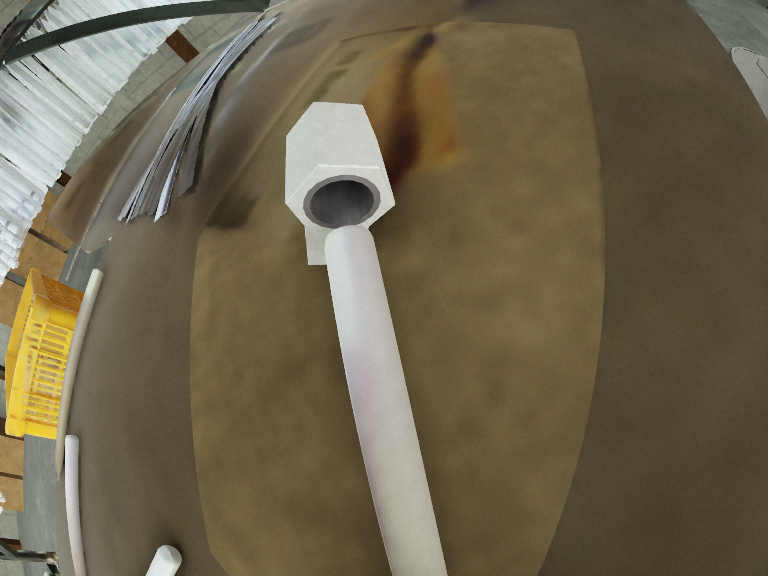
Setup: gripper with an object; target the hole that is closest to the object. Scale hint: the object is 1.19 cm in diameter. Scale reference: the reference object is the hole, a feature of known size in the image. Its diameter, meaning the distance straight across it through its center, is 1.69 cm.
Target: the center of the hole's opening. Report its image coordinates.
[342, 203]
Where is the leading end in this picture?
[347, 235]
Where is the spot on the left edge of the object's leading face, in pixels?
[324, 239]
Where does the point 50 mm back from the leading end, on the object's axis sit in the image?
[391, 452]
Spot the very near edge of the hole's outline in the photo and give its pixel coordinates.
[338, 180]
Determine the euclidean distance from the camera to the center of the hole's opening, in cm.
8.8 cm
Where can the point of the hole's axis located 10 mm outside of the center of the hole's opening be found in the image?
[346, 233]
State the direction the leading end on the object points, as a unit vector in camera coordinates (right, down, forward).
[-0.21, -0.90, 0.37]
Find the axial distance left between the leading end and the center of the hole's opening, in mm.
11 mm
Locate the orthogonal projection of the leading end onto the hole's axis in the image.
[347, 237]
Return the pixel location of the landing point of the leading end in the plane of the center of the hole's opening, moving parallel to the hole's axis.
[342, 202]
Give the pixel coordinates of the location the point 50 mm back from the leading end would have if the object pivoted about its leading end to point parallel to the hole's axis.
[386, 455]
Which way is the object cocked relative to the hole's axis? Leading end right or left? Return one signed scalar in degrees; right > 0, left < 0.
-1
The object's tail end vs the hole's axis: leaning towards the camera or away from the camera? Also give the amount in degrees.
Away, 5°
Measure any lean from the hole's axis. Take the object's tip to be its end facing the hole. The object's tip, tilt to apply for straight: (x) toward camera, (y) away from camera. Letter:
y
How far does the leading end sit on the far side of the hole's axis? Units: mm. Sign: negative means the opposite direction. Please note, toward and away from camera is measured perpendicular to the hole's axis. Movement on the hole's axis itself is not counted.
-1
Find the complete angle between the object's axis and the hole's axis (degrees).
5°
